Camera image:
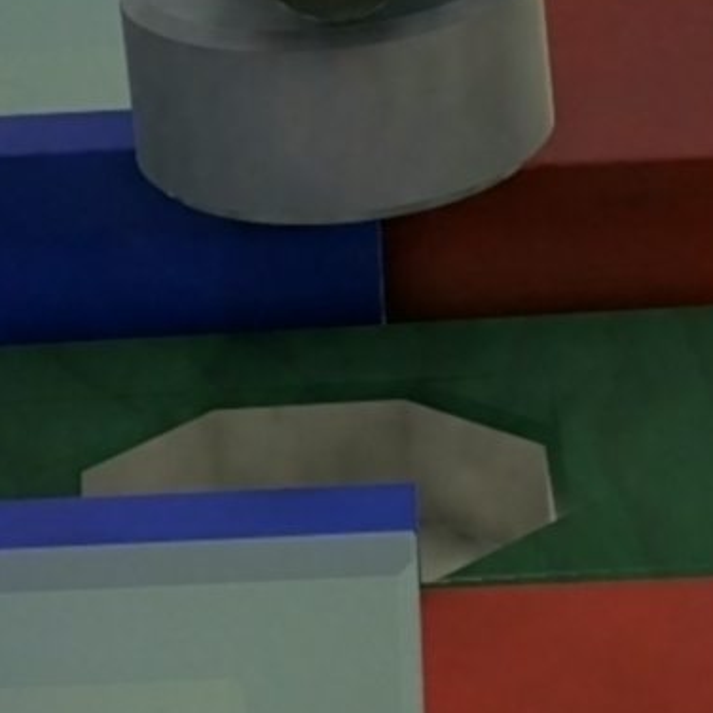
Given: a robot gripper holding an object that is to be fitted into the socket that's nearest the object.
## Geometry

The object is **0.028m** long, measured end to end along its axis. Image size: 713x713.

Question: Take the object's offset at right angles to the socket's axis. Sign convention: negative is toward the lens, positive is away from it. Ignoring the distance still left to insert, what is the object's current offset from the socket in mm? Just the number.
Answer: 10.0
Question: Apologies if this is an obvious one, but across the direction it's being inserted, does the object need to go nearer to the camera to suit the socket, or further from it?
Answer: nearer
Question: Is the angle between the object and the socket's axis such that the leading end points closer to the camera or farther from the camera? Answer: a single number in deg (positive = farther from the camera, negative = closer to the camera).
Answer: -1
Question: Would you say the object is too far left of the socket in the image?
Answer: No
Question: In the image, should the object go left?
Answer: Yes
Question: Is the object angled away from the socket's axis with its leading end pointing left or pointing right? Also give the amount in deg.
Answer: right, 3°
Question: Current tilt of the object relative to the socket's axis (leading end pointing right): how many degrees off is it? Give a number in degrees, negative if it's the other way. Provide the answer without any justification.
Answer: 3
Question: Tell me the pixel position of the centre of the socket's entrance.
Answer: [316, 484]
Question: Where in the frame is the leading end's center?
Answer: [347, 150]
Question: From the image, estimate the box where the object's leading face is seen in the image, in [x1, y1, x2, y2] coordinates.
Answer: [139, 74, 555, 229]
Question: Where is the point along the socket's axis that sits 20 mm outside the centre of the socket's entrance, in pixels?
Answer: [301, 185]
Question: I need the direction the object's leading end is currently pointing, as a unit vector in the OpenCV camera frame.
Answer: [0.08, 0.91, 0.41]
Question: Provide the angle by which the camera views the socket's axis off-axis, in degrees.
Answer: 66°
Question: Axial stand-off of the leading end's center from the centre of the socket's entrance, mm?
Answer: 18.1 mm
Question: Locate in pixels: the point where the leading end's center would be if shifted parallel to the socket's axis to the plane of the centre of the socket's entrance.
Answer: [360, 417]
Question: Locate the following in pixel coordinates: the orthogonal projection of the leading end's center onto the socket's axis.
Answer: [302, 214]
